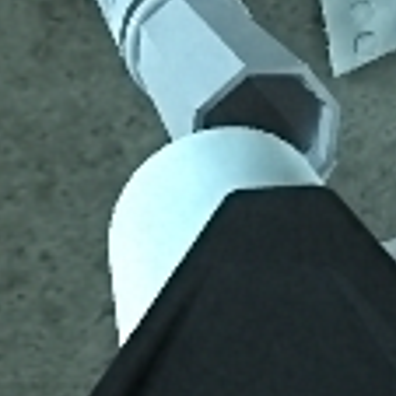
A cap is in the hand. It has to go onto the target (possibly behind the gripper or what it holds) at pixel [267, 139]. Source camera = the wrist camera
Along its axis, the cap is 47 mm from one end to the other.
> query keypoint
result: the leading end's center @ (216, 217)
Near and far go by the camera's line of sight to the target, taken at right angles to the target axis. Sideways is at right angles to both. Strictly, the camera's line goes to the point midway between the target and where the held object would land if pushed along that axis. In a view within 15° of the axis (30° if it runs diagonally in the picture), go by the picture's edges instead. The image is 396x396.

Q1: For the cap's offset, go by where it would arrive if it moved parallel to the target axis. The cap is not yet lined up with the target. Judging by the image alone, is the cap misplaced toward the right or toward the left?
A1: Toward the left
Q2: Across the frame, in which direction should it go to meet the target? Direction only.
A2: right
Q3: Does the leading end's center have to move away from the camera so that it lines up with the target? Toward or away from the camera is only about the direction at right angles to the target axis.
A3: no
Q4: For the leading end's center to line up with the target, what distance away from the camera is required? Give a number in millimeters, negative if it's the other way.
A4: -3
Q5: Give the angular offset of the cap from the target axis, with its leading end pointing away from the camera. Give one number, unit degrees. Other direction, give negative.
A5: -1
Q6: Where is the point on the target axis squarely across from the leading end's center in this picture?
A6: (278, 152)
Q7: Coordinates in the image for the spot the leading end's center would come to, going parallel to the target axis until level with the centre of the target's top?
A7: (207, 200)
